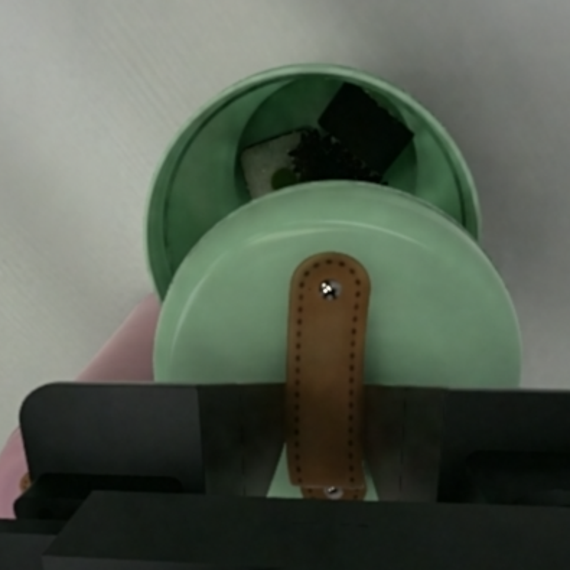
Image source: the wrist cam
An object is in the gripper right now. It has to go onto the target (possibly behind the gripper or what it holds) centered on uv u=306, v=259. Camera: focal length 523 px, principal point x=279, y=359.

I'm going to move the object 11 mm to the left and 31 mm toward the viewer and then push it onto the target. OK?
No. Tilt the object's rear end 3° away from the viewer, pivoting on its leading end. Then make that move, and guide it straight on.
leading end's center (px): x=331, y=362
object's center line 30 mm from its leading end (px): x=332, y=410
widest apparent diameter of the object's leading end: 352 px
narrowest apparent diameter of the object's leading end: 317 px
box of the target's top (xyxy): [141, 65, 482, 400]
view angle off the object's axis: 26°
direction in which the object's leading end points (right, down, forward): [0.09, -0.43, 0.90]
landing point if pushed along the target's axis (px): x=332, y=352
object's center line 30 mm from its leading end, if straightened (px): x=329, y=415
